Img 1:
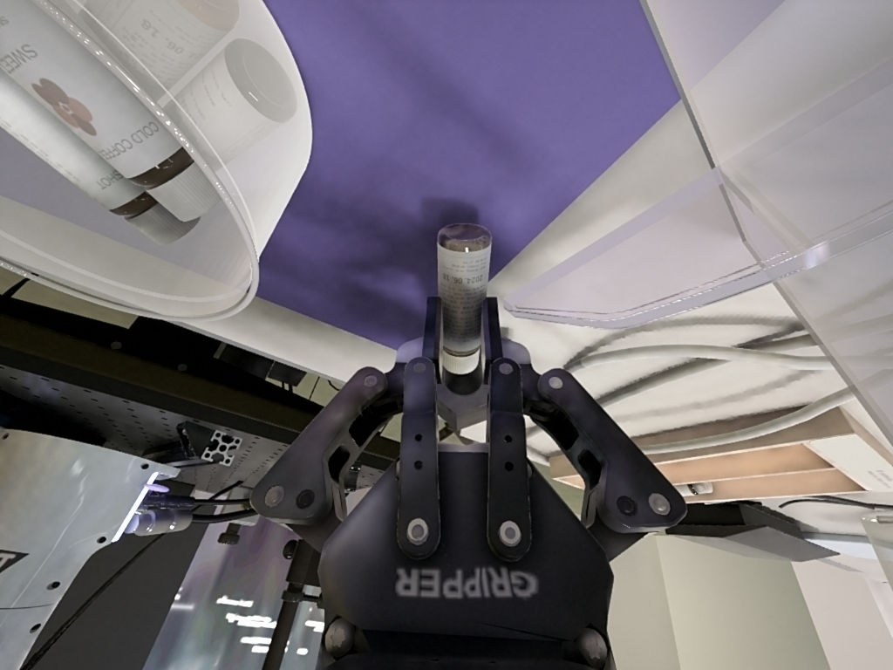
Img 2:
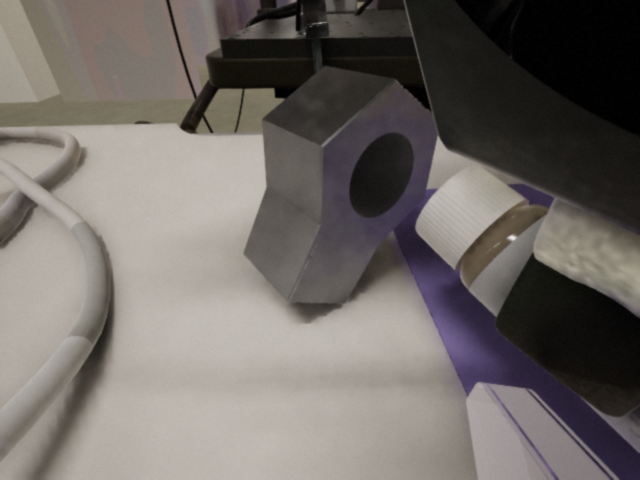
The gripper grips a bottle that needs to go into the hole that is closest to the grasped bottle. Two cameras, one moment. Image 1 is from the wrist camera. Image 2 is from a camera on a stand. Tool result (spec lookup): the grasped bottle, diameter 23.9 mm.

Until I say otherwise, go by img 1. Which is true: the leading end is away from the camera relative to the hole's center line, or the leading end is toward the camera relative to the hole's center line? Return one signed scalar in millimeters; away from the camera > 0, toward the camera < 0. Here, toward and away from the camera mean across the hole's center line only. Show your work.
Img 1: leading end at (459, 361), hole at (463, 377)
Img 2: leading end at (446, 200), hole at (383, 177)
Let g be the gap along the axis, d the offset away from img 1's camera, and s the offset to the right in img 1
s ≈ -1.9 mm
In img 1 it looks 8.8 mm out along the axis: 0.46 g + 0.89 d + 0.01 s = 8.8
In img 2 it looks 16.3 mm out along the axis: 0.79 g + 0.38 d - 0.48 s = 16.3
Solving: g = 19.6 mm, d = -0.2 mm
Answer: -0.2
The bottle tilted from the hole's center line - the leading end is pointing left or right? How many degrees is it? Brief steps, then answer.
Leading end at (459, 361)
50 mm back along its center line: (462, 287)
If it were straight, that would be at (459, 307)
The difference has a component of 3.8 px right
At about 2.12 px/mm, that's 3.8 / 2.12 = 1.8 mm
Its rear end leans asin(1.8 / 50) = 2° that way, so its leading end points left
Answer: 2° left
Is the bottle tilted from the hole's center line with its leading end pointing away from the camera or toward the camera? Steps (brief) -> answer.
Leading end at (459, 361)
50 mm back along its center line: (462, 287)
If it were straight, that would be at (459, 307)
The difference has a component of 22.8 px away from the camera
At about 1.61 px/mm, that's 22.8 / 1.61 = 14.2 mm
Its rear end leans asin(14.2 / 50) = 16° that way, so its leading end points toward the camera
Answer: Toward
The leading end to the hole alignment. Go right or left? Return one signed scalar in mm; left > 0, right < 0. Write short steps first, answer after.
Leading end at (459, 361), hole at (463, 377)
Gap along the axis ≈ 19.7 mm
Pushed straight in, it lands at (460, 377)
Its miss has a component of 3.0 px left
Scale that way ≈ 1.59 px/mm
Offset = 3.0 / 1.59 = 1.9 mm
Answer: -1.9
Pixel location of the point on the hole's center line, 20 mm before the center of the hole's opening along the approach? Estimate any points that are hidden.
(463, 361)
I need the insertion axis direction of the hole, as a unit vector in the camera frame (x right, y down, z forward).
[0.04, 0.56, 0.82]
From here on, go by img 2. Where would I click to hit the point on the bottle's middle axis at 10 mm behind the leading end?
(478, 227)
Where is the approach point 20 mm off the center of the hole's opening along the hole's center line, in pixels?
(442, 204)
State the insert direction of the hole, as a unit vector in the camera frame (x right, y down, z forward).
[-0.59, -0.45, 0.67]
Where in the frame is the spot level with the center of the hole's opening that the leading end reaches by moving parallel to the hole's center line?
(387, 174)
